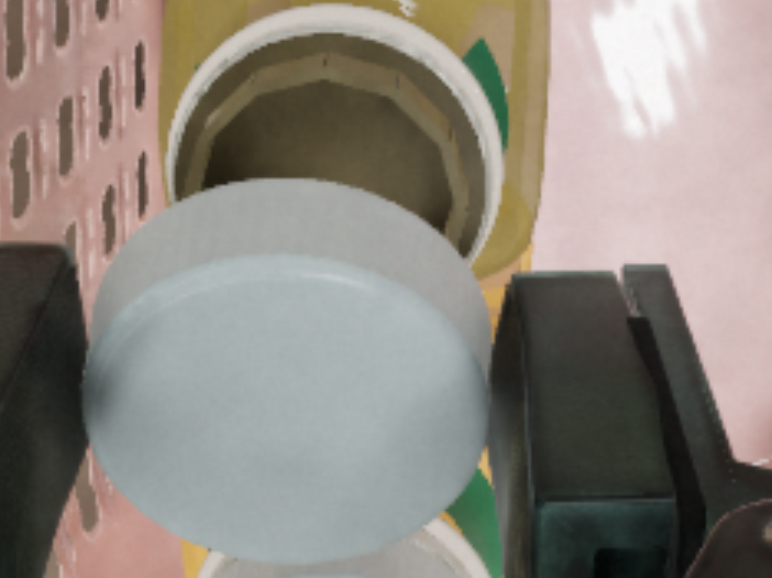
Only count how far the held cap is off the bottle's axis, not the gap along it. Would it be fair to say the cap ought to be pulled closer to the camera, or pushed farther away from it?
pulled
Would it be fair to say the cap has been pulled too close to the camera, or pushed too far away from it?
pushed
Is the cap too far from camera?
Yes
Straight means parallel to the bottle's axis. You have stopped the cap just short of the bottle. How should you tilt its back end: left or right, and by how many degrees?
Left, 7°
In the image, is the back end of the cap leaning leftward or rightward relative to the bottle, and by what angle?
Rightward, 7°
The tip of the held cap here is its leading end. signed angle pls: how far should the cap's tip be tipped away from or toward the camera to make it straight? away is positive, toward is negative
+17°
